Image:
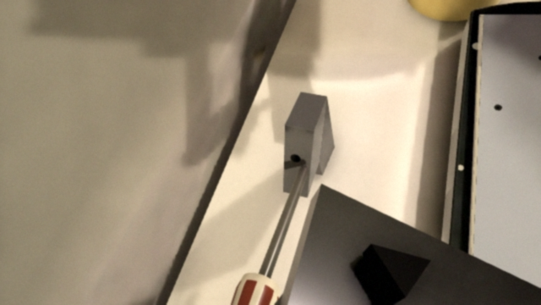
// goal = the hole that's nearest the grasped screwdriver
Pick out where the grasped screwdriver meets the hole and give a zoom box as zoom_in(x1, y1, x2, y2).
zoom_in(260, 140, 360, 240)
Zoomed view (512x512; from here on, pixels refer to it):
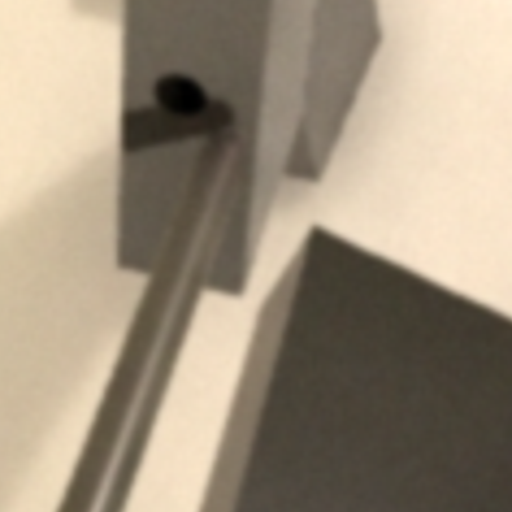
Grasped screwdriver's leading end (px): (237, 118)
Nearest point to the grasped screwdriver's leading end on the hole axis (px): (175, 106)
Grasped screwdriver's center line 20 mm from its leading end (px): (191, 240)
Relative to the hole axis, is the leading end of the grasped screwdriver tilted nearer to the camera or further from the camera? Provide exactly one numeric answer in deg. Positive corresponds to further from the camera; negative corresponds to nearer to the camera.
+1
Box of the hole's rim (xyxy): [153, 74, 206, 115]
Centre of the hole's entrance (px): (180, 95)
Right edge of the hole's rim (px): (205, 105)
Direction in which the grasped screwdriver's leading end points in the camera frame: [0.32, -0.62, 0.72]
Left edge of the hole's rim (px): (154, 85)
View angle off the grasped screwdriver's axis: 43°
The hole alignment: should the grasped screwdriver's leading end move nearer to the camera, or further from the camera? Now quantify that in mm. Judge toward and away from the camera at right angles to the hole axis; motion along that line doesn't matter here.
Further, 1.8 mm
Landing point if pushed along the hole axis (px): (241, 106)
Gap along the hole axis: 2.0 mm
